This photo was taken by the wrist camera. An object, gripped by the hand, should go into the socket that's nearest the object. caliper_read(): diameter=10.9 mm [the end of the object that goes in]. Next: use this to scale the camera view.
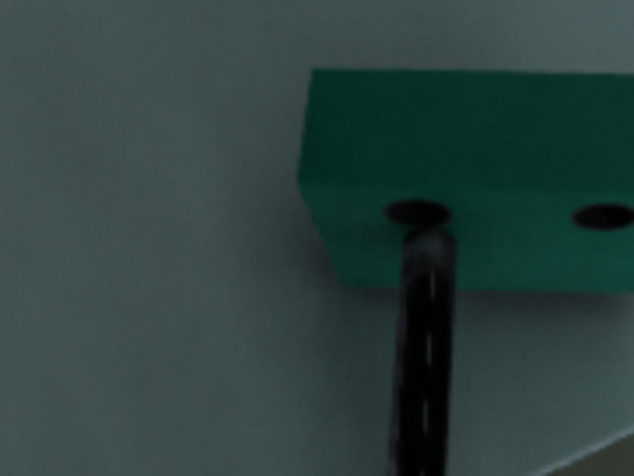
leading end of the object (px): [430, 235]
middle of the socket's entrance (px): [418, 213]
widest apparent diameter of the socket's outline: 62 px
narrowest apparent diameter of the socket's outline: 25 px
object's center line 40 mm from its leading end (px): [418, 434]
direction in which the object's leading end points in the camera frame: [0.04, -0.89, 0.45]
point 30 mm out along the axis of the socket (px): [408, 366]

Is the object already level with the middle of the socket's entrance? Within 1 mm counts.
yes
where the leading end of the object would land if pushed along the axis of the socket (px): [430, 231]
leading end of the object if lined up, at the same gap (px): [417, 217]
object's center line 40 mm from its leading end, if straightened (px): [420, 434]

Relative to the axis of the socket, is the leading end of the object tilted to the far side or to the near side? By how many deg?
near side, 0.5°

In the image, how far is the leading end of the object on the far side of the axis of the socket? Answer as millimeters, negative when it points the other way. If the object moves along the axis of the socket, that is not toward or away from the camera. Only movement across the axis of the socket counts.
8.6

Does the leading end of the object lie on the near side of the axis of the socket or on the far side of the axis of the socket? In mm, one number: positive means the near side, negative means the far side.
-8.6

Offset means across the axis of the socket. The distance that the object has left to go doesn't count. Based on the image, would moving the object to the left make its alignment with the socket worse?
No
